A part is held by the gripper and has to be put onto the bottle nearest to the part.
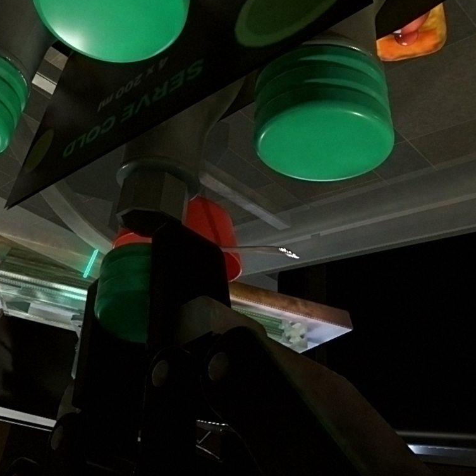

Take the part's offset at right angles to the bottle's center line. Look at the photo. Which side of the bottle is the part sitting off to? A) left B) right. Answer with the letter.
B
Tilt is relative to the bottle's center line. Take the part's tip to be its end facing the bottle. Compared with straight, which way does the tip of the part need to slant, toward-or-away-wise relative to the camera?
Toward the camera
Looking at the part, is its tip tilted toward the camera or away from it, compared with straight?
away
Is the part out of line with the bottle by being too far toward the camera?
No
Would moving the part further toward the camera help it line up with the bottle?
Yes
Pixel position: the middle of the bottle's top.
x=149, y=223
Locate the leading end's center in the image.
x=144, y=270
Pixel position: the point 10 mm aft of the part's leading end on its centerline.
x=142, y=300
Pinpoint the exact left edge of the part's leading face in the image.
x=100, y=264
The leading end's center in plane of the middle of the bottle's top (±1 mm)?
No
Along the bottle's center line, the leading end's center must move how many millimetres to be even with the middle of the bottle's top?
10.0 mm
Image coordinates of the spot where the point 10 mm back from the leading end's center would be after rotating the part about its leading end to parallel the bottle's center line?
x=138, y=305
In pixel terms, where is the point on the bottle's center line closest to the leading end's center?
x=143, y=257
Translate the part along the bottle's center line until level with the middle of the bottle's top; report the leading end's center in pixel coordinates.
x=150, y=237
